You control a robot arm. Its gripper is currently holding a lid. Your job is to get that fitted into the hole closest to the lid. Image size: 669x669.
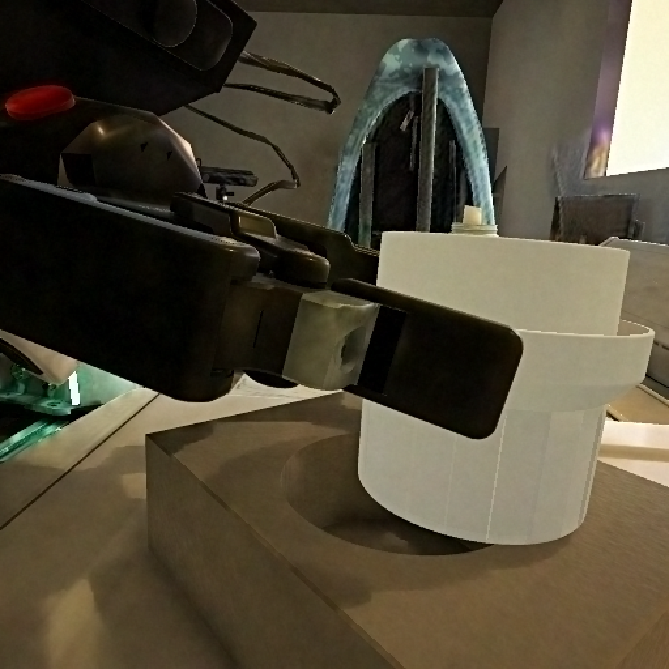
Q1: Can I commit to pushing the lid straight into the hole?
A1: No. Tilt the lid's tail end 4° toward the camera, pivoting on its bottom. Shift the lid 17.7 mm left and 3.9 mm away from the camera. Then push it straight in.
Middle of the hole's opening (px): (400, 480)
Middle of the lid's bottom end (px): (465, 487)
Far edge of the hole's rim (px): (410, 434)
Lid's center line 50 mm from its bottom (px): (490, 301)
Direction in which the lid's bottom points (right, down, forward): [-0.09, 0.98, 0.16]
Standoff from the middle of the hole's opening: 3.1 mm
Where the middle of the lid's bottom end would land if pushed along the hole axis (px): (464, 497)
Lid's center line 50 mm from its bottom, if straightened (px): (488, 302)
